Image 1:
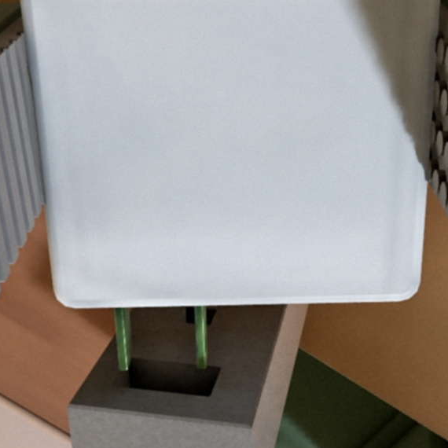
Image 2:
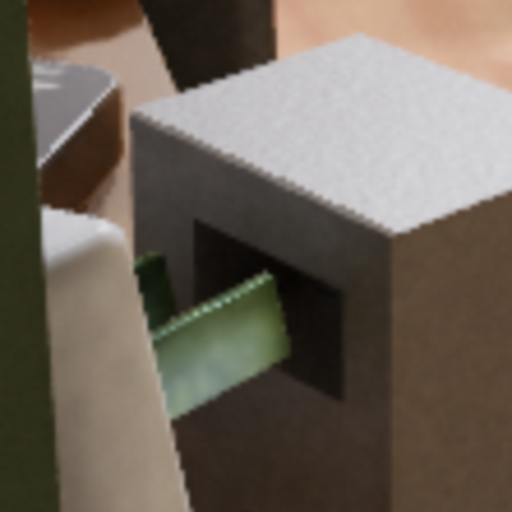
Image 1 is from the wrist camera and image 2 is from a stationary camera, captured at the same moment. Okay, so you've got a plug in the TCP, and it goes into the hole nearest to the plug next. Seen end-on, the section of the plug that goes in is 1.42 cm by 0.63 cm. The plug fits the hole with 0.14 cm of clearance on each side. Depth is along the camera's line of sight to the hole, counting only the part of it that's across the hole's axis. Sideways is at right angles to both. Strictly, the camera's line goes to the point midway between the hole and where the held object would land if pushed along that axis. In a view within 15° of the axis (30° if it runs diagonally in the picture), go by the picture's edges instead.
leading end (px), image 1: [164, 361]
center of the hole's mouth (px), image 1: [167, 376]
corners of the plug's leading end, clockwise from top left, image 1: [124, 353], [207, 351], [206, 369], [119, 371]
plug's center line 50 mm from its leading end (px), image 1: [145, 47]
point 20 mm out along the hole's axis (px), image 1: [161, 270]
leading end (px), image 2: [221, 300]
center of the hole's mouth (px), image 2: [266, 308]
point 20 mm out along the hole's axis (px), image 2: [59, 390]
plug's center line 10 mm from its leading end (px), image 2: [122, 353]
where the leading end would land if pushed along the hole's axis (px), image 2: [264, 284]
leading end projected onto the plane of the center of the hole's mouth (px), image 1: [165, 382]
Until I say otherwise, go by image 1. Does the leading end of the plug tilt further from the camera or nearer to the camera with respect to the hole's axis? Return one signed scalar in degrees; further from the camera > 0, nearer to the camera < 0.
-5
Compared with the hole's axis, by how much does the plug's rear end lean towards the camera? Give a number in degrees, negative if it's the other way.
-5
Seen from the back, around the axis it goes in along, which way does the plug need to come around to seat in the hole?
Clockwise
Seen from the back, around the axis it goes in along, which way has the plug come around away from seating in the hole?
Counterclockwise
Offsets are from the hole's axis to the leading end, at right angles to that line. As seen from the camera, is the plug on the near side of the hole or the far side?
near
